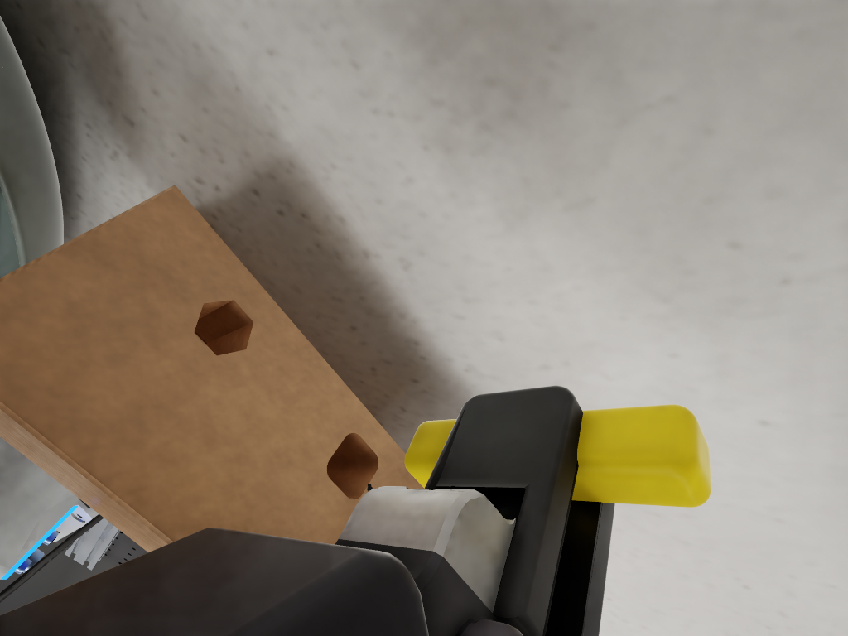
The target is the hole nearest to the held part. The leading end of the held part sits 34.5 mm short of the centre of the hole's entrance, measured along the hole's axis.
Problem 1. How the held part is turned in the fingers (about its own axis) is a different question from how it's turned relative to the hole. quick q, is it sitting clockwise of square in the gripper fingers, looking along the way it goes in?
no
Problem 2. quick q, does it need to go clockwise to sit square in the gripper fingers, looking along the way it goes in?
yes
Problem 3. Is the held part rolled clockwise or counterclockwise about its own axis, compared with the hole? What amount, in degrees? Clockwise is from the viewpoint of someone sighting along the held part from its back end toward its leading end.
counterclockwise, 4.8 deg
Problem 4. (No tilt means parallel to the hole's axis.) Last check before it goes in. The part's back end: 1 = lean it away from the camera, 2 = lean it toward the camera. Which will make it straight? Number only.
2
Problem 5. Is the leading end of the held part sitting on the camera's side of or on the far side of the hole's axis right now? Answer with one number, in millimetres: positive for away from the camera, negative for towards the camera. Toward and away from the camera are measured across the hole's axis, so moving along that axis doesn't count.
-8
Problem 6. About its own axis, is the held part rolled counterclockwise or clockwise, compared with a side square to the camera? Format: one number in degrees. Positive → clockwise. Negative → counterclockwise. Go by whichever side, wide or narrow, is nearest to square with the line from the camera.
34.6
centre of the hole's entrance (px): (353,465)
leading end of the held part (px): (421,456)
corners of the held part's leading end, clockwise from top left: (417,418), (444,449), (426,495), (396,464)
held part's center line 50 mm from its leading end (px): (682,455)
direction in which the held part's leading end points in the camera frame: [-0.77, 0.19, 0.62]
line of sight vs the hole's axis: 36.8 deg
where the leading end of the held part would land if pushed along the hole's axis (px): (328,458)
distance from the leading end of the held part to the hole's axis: 8 mm
